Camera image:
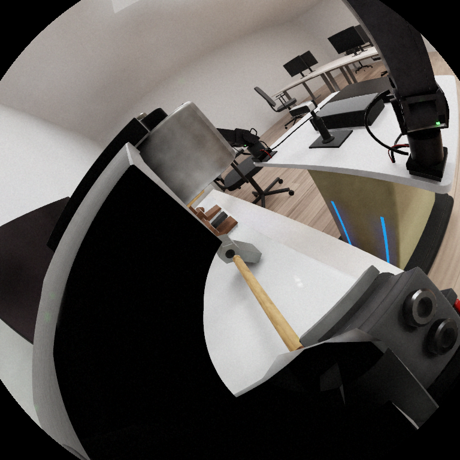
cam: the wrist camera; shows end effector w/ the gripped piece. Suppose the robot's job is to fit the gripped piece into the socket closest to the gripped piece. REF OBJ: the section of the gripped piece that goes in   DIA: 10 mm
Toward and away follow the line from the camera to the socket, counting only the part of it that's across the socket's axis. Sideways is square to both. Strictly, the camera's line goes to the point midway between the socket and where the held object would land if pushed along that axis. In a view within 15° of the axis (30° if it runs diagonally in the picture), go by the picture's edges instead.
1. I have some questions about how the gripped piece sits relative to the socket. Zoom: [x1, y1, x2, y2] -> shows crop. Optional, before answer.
[170, 200, 270, 300]
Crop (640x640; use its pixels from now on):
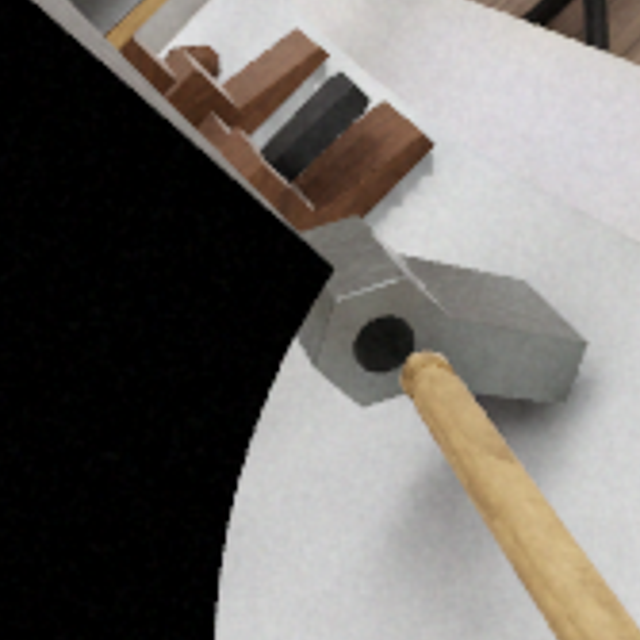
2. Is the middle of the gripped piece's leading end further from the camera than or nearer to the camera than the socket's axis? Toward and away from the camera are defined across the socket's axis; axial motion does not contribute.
further
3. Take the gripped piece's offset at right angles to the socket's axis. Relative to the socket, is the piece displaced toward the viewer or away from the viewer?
Away from the viewer
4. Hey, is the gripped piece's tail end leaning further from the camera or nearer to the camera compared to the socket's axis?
nearer
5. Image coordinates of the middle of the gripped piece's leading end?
(418, 365)
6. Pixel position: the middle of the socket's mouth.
(384, 344)
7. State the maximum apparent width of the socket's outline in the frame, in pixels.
65
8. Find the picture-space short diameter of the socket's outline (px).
55
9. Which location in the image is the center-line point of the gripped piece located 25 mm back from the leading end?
(456, 422)
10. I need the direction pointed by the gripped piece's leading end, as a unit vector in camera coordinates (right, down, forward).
[-0.24, -0.28, 0.93]
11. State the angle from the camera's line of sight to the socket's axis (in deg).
32.0
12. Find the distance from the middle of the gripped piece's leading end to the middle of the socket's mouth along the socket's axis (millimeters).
5.2
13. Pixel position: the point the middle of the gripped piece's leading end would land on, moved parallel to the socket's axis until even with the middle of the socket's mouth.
(410, 353)
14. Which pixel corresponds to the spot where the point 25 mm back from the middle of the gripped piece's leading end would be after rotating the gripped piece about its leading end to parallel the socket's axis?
(464, 428)
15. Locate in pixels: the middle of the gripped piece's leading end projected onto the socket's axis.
(392, 356)
